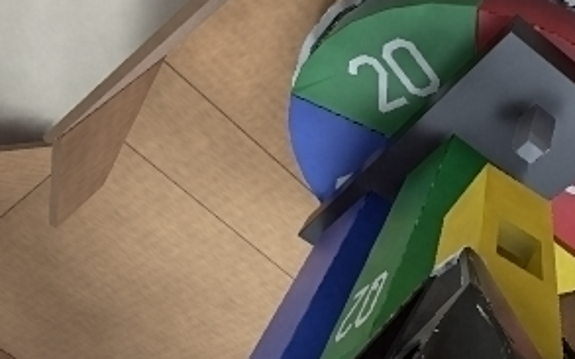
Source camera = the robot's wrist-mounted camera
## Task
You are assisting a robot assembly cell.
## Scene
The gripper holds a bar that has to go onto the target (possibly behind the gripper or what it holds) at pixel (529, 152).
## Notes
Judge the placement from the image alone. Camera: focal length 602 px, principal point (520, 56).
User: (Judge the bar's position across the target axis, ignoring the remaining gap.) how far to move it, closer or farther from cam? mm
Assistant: farther, 6.6 mm
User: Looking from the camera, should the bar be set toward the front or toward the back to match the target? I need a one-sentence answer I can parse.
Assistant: It should be set toward the back.
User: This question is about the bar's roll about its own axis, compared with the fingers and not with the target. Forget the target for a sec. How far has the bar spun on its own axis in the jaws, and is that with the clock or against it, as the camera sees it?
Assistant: 14 degrees against the clock
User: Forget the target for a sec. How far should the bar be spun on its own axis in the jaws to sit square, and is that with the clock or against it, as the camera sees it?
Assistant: 14 degrees with the clock
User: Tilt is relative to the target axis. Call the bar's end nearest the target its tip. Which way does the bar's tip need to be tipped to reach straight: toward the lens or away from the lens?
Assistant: Toward the lens, by 15°.
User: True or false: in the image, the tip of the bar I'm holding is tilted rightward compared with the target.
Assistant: False
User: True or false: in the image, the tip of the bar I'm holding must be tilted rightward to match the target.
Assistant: True
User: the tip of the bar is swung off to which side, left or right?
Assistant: left
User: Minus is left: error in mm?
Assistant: -3.2 mm
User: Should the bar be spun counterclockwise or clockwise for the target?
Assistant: Clockwise
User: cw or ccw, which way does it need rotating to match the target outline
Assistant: cw
